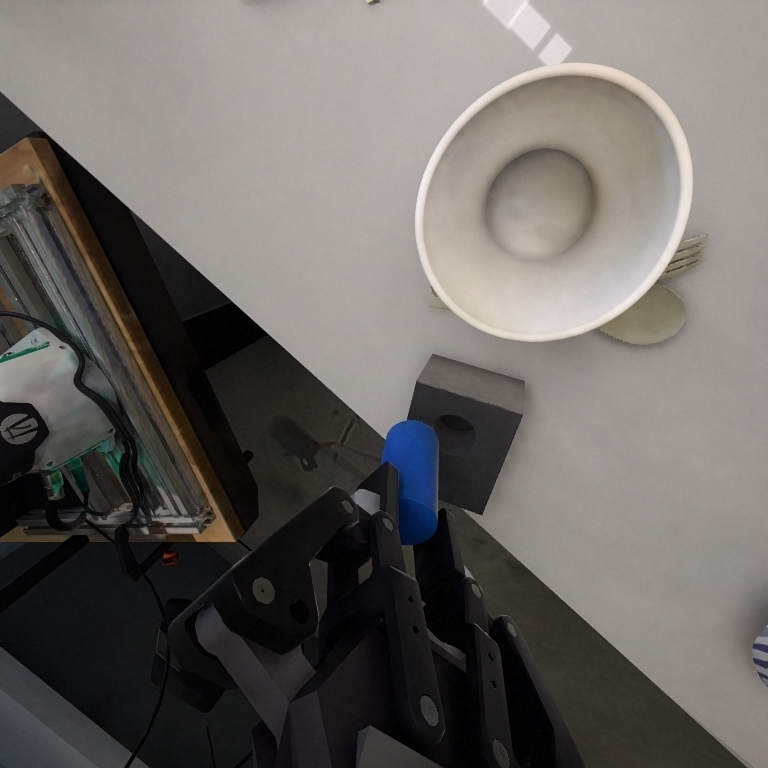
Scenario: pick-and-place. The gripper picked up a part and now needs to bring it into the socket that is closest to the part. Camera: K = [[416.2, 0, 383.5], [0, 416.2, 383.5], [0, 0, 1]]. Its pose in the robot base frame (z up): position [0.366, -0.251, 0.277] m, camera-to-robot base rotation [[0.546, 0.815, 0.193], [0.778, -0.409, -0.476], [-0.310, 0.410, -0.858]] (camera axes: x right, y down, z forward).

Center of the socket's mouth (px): (452, 435)
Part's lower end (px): (412, 441)
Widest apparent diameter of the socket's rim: 49 px
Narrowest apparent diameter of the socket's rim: 40 px
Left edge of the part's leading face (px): (386, 434)
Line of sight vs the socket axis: 33°
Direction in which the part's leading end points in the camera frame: [0.12, -0.49, 0.87]
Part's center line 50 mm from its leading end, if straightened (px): (384, 498)
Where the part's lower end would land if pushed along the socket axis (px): (425, 412)
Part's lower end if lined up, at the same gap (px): (441, 467)
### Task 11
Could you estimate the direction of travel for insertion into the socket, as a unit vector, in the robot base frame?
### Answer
[0.00, 0.00, -1.00]
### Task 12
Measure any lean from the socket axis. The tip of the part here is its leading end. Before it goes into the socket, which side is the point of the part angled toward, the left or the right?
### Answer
It's angled toward the left.
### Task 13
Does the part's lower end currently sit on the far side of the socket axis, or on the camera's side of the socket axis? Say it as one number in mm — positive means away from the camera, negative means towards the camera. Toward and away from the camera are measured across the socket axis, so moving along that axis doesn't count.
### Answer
-8.6
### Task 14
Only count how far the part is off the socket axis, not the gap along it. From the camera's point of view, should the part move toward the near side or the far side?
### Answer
Toward the far side.
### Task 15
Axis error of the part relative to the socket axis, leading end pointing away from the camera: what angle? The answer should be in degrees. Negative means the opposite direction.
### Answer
-1
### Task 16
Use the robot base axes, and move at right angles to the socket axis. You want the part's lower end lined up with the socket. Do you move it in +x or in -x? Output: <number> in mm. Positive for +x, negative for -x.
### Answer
21.4
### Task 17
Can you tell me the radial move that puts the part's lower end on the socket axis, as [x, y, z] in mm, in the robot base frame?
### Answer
[21.4, 6.6, 0.0]
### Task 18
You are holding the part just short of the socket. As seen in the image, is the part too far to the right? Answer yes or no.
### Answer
No
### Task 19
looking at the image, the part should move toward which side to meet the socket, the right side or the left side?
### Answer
the right side
